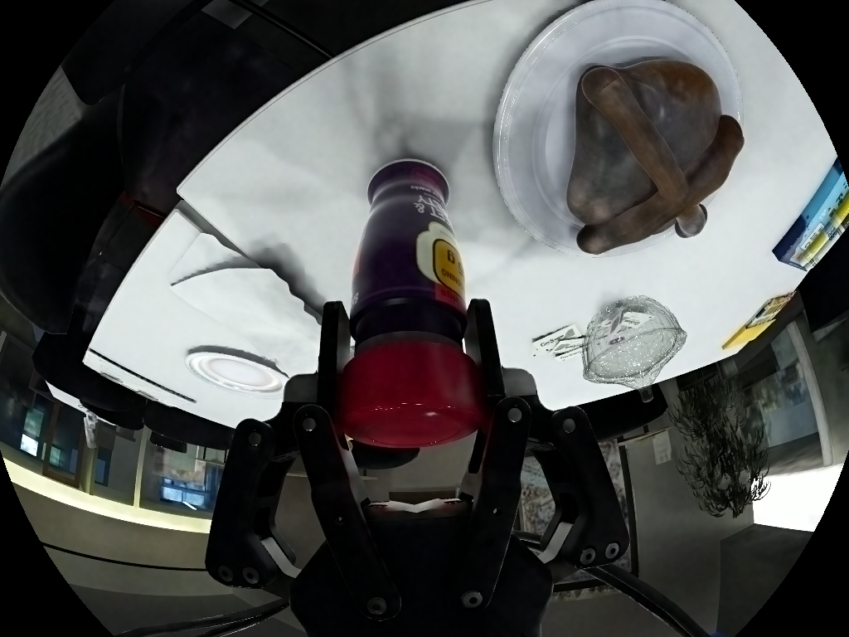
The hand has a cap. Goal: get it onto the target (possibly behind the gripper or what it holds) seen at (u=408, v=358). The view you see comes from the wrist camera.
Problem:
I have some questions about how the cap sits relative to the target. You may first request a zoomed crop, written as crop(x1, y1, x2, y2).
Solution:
crop(280, 320, 520, 560)
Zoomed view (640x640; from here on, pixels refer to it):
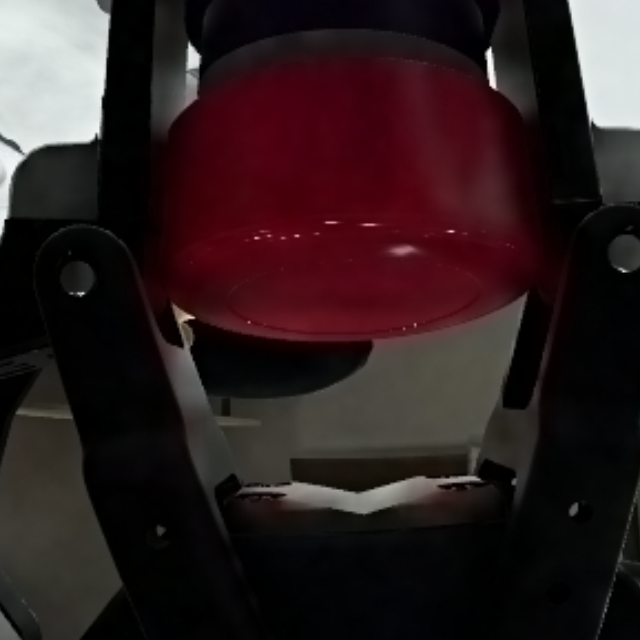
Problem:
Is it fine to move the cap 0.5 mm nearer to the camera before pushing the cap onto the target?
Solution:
No. Tilt the cap's back end 6° further from the camera, pivoting on its leading end. Then make that move, and push it straight on.
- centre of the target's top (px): (343, 102)
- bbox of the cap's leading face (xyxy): [165, 55, 526, 225]
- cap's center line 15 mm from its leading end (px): (351, 256)
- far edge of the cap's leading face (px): (347, 225)
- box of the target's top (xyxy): [198, 29, 487, 154]
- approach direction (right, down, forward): [-0.04, -0.84, 0.53]
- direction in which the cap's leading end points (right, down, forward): [-0.07, -0.78, 0.62]
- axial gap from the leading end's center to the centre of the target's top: 8.2 mm
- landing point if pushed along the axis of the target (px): (345, 103)
